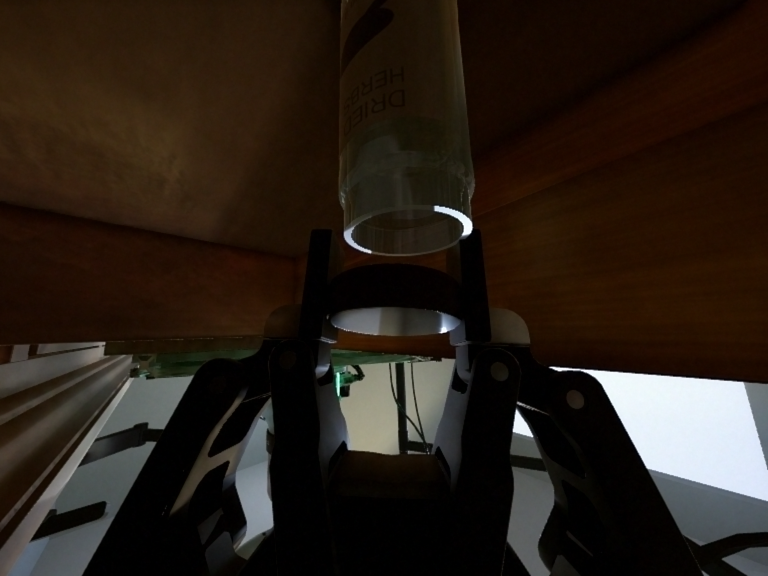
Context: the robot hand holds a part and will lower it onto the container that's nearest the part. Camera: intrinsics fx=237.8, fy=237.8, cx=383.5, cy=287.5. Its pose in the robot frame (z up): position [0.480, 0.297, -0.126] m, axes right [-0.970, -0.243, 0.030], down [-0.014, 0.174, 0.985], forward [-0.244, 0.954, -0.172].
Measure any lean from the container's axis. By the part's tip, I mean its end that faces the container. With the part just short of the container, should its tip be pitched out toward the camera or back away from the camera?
Out toward the camera

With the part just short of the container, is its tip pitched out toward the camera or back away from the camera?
Back away from the camera

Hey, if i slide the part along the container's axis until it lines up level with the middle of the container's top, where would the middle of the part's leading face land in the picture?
(392, 250)

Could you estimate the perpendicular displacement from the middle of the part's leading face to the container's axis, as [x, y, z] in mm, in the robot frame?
[-0.9, -13.0, 0.0]

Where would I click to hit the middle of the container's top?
(406, 237)

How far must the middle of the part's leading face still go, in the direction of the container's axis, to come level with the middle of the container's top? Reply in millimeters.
14.8 mm

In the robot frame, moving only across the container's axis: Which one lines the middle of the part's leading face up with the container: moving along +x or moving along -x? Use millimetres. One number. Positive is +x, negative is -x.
-0.9

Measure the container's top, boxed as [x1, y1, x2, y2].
[344, 205, 472, 256]

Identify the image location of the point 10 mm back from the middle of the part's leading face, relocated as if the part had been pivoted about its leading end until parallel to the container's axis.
(395, 319)

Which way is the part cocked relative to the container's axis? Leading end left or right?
Right

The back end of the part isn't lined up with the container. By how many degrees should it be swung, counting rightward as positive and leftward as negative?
+3°

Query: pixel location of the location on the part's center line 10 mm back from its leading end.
(393, 318)

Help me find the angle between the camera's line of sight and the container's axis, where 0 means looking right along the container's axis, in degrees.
68

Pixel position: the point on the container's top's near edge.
(408, 205)

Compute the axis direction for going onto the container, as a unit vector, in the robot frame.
[0.00, 0.00, -1.00]

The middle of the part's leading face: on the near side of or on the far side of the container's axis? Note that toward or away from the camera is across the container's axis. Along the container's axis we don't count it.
Far side

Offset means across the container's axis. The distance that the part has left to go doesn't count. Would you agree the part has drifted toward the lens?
No

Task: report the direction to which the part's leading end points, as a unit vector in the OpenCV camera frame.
[0.03, -0.93, 0.36]

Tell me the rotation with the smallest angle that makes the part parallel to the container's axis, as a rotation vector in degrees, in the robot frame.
[-10, -6, 0]

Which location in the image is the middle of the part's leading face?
(394, 291)
